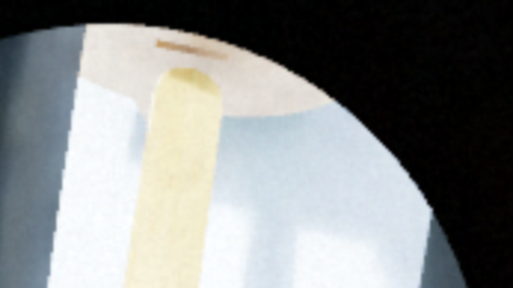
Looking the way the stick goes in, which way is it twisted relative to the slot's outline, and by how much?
Clockwise, 13°
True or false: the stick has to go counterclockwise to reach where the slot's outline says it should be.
True.
